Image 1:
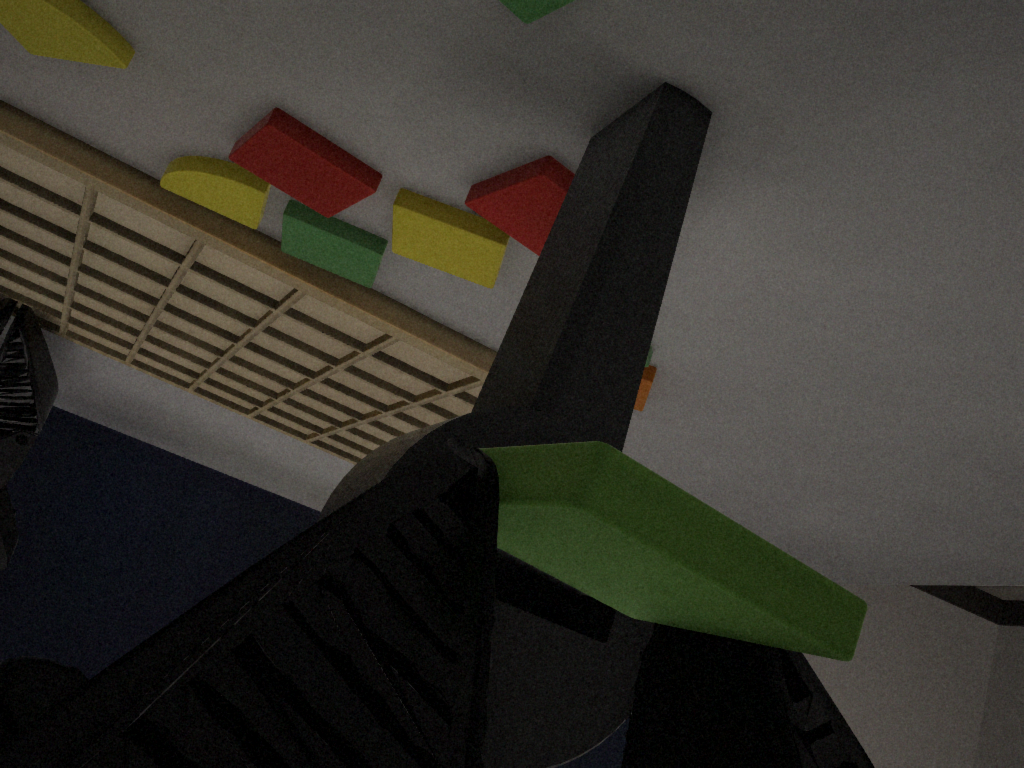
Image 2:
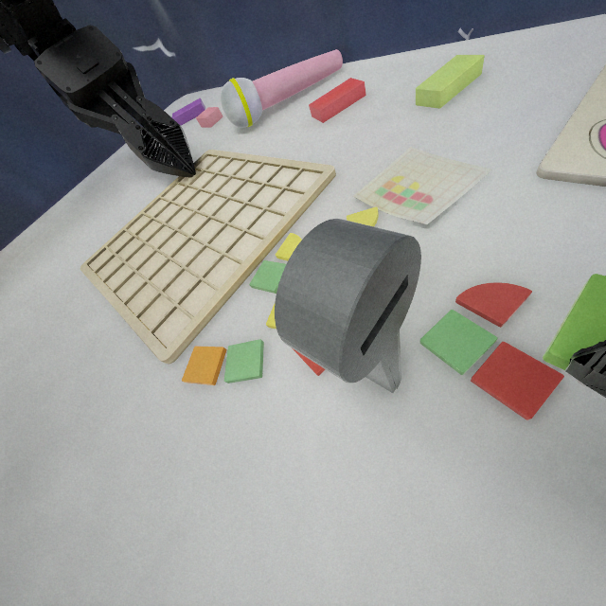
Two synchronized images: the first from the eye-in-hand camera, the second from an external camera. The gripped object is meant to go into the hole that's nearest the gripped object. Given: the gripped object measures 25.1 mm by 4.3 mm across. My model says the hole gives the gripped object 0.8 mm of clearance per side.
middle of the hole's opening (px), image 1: (526, 585)
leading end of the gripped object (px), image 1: (534, 539)
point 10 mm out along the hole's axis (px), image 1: (563, 588)
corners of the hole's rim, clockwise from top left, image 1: (441, 522), (620, 599), (606, 644), (423, 569)
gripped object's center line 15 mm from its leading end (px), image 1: (639, 549)
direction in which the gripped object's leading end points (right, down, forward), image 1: [-0.49, 0.09, 0.87]
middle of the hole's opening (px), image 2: (386, 314)
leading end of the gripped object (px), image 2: (567, 314)
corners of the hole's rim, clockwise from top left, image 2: (407, 273), (408, 285), (363, 356), (360, 348)
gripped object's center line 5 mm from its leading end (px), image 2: (596, 325)
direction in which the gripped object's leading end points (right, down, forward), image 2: [-0.68, -0.43, 0.59]
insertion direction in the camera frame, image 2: [-0.75, -0.37, 0.55]
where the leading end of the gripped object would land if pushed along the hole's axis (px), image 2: (414, 267)
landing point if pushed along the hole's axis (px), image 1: (399, 541)

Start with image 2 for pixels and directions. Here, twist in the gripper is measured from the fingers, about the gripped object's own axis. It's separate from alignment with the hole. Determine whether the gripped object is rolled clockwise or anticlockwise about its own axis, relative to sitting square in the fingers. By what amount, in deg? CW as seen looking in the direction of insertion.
0°

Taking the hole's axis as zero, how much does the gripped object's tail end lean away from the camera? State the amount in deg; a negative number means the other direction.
-4

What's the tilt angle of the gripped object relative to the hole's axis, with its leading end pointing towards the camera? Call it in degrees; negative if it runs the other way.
-4

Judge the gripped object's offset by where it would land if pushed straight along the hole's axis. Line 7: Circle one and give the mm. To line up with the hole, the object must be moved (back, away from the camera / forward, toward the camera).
Forward, toward the camera, 7.9 mm

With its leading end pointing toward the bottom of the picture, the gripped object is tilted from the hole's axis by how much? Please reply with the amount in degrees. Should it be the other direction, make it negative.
-4

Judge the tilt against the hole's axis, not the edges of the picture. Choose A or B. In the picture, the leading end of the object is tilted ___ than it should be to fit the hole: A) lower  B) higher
B

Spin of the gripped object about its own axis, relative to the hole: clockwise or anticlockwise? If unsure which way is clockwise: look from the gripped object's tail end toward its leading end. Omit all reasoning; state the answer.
clockwise

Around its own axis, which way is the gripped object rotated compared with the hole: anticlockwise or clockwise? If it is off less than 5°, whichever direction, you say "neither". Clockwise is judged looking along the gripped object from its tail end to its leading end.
neither

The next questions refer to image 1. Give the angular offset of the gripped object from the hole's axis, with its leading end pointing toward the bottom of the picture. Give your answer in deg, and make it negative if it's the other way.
-3

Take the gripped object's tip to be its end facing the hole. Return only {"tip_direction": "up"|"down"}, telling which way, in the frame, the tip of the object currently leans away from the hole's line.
{"tip_direction": "up"}

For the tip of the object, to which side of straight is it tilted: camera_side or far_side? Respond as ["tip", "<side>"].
["tip", "camera_side"]

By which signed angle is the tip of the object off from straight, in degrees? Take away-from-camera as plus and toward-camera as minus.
-5°
